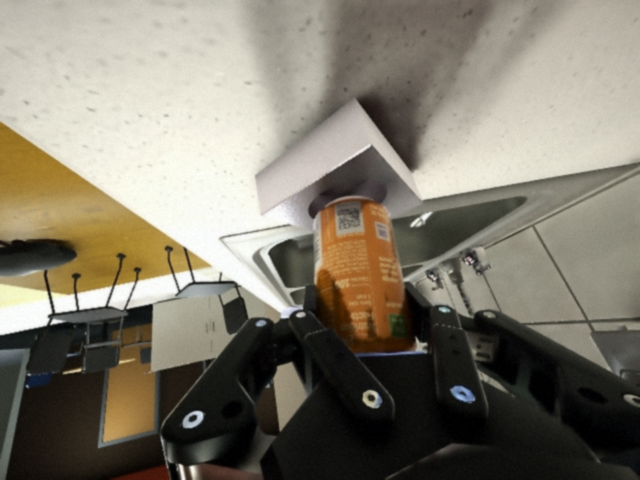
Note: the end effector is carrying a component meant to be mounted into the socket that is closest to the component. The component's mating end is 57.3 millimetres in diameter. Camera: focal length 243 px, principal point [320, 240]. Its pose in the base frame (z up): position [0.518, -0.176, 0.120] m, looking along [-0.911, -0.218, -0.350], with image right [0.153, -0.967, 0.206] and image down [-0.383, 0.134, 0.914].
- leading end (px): [350, 214]
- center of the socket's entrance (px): [347, 204]
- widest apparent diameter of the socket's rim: 82 px
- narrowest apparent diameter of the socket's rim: 37 px
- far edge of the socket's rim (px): [351, 219]
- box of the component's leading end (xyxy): [319, 194, 381, 230]
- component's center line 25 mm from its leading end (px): [353, 243]
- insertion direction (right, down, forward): [-0.21, -0.91, 0.35]
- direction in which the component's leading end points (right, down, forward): [-0.03, -0.87, 0.48]
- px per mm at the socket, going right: 1.3
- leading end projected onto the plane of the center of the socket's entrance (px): [348, 206]
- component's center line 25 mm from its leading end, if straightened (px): [358, 244]
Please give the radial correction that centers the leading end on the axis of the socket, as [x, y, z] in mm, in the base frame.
[4.2, 1.7, 0.0]
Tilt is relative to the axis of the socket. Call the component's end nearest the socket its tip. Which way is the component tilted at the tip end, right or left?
Right
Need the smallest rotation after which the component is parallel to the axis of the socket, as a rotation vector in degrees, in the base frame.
[11, -6, 0]
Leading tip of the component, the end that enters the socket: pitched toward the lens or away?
Away
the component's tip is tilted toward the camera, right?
no
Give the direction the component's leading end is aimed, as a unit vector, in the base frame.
[-0.11, -0.19, -0.98]
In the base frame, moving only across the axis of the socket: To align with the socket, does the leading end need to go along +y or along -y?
+y
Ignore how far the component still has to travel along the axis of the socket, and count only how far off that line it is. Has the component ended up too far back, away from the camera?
Yes
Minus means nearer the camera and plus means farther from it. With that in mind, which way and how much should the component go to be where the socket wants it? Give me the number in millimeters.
-4 mm
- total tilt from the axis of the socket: 13°
